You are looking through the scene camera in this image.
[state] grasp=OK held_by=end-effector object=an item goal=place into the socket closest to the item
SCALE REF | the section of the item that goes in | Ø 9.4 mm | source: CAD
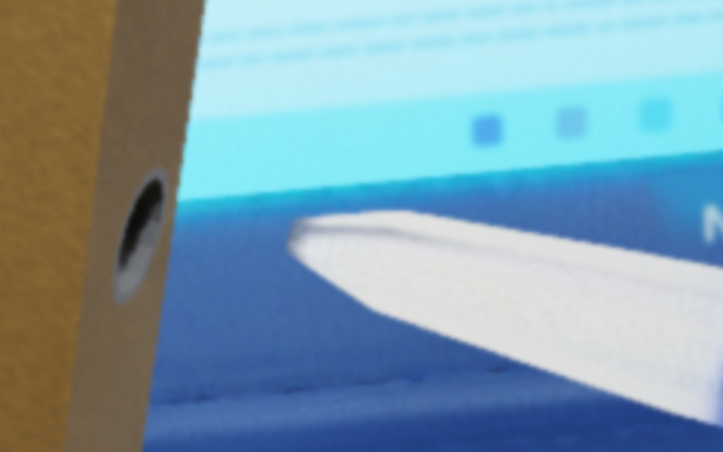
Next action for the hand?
Tilt the item's rear end 2 deg further from the camera, pivoting on its leading end. Shift the item 3.5 mm toward the bottom of the picture and 3.9 mm further from the camera. Then push it straight in.
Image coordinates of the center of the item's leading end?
[292, 235]
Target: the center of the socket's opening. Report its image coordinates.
[140, 235]
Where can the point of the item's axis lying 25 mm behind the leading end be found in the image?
[599, 315]
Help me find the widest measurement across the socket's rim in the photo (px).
120 px
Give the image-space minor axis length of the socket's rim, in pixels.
31 px
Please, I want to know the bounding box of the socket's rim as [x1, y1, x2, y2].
[117, 178, 163, 293]
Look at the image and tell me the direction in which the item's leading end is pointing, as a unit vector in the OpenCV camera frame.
[-0.87, -0.27, 0.42]
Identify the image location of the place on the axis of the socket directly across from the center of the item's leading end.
[288, 278]
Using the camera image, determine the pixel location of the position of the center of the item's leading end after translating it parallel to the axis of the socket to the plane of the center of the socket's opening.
[140, 193]
